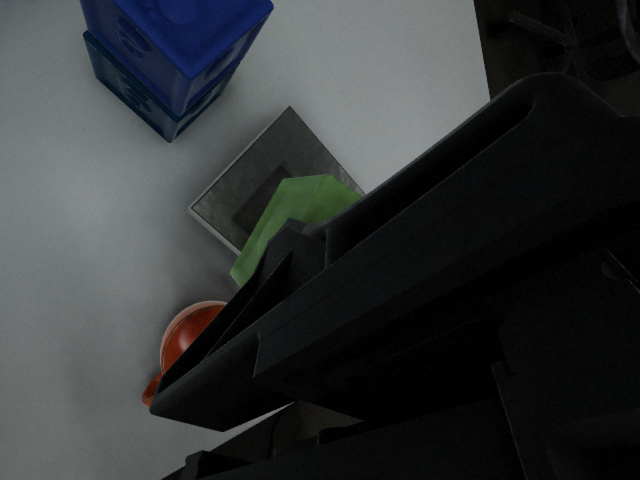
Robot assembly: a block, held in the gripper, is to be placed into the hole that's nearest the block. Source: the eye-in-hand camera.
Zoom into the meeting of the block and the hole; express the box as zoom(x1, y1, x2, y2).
zoom(140, 70, 450, 380)
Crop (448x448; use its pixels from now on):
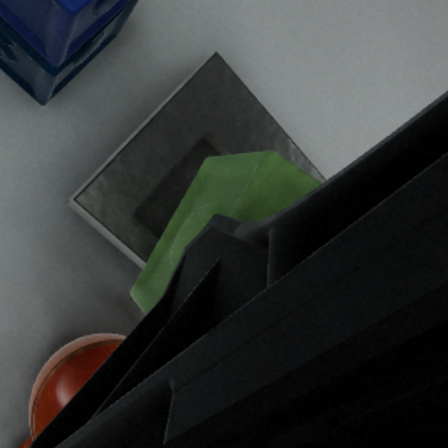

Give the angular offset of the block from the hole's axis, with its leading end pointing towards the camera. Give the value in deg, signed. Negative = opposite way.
-4

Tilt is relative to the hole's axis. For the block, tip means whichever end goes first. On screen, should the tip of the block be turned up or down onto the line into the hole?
down

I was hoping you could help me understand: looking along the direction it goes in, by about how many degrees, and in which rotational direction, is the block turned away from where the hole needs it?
13° counterclockwise

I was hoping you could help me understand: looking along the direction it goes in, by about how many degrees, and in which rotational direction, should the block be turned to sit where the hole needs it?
13° clockwise

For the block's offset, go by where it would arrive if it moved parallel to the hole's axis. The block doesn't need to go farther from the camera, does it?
Yes, it does.

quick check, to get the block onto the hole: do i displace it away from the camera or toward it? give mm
away from the camera, 16.9 mm

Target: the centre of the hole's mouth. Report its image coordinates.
(212, 210)

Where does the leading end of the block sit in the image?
(231, 258)

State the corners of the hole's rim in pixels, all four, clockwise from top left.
(208, 128), (282, 207), (215, 291), (130, 214)

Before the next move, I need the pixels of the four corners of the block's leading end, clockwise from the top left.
(206, 153), (320, 228), (253, 353), (127, 293)

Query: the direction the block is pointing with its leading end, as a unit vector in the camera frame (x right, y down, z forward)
[-0.41, -0.13, 0.90]

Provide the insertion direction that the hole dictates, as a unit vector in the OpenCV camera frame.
[-0.47, -0.03, 0.88]

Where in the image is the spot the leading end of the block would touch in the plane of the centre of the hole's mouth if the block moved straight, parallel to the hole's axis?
(178, 252)
